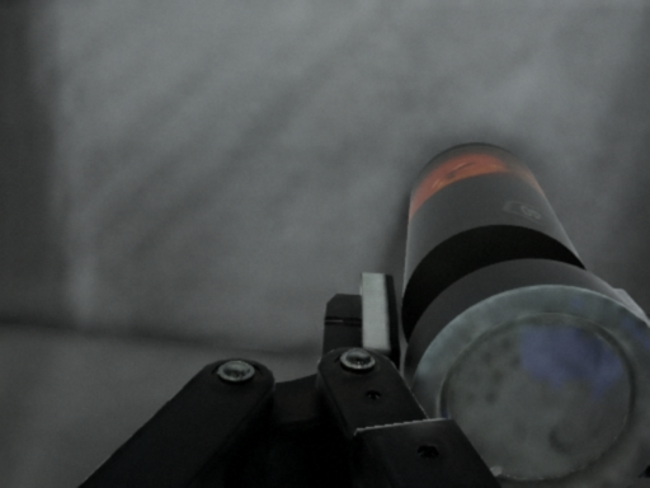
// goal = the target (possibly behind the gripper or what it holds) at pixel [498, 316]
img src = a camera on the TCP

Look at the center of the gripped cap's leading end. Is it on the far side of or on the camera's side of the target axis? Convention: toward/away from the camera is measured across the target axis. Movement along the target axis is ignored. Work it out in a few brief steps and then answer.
Leading end at (523, 370), target at (498, 316)
Gap along the axis ≈ 31.0 mm
Pushed straight on, it lands at (506, 298)
Its miss has a component of 16.0 px towards the camera
Scale that way ≈ 4.42 px/mm
Offset = 16.0 / 4.42 = 3.6 mm
So: Camera's side
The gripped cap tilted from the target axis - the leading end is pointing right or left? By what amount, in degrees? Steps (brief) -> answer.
Leading end at (523, 370)
10 mm back along its center line: (537, 401)
If it were straight, that would be at (530, 401)
The difference has a component of 6.5 px right
At about 6.54 px/mm, that's 6.5 / 6.54 = 1.0 mm
Its tail end leans asin(1.0 / 10) = 6° that way, so its leading end points left
So: 6° left
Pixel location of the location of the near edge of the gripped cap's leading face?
(500, 261)
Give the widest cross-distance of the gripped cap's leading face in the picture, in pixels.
242
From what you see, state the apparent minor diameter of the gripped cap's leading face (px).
211
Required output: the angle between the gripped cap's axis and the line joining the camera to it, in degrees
30
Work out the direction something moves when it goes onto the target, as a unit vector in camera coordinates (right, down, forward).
[0.13, -0.33, 0.94]
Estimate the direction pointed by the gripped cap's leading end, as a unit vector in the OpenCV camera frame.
[0.03, -0.31, 0.95]
